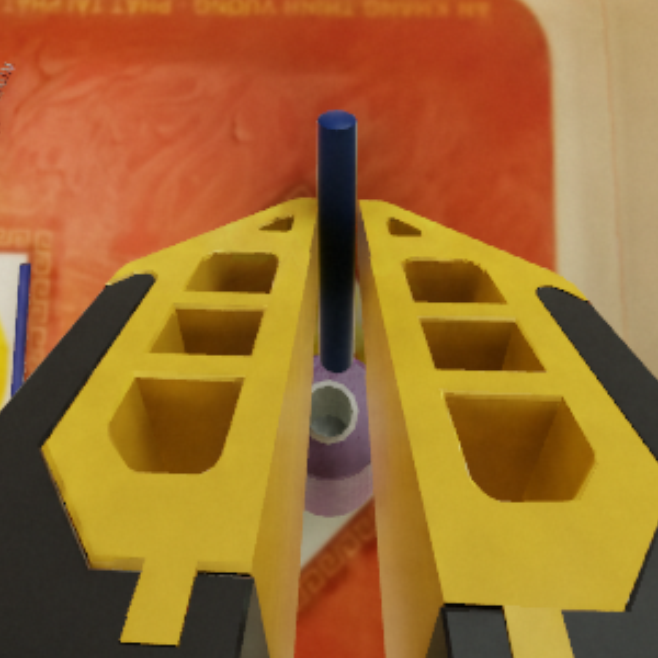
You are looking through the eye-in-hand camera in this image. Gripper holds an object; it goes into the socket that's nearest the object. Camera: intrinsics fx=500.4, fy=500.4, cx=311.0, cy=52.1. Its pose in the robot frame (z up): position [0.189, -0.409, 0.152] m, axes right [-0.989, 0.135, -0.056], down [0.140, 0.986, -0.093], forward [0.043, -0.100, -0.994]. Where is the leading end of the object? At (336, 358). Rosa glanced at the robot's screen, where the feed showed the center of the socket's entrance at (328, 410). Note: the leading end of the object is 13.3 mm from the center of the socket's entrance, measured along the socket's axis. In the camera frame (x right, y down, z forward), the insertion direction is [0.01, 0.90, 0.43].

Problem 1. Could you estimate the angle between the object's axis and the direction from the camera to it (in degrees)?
38

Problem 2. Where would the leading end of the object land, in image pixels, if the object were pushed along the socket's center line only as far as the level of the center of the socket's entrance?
(335, 398)

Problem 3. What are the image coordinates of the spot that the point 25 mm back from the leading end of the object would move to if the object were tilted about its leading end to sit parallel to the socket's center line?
(337, 271)

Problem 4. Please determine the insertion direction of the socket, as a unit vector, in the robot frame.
[0.13, 0.85, -0.52]

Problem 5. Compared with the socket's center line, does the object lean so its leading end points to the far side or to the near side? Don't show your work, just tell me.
near side

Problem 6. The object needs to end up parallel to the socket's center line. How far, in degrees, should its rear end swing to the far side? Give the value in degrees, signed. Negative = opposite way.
-5

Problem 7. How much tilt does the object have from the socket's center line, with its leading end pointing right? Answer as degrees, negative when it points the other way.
0

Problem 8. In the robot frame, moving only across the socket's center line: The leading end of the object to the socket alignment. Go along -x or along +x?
+x

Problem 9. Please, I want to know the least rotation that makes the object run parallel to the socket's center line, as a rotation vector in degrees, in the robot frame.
[-5, 1, 0]

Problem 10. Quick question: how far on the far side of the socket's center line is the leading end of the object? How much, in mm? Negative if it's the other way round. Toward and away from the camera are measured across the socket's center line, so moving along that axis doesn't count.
2.5

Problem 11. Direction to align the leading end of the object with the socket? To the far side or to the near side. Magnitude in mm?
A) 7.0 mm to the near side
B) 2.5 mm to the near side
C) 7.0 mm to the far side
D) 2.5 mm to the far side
B
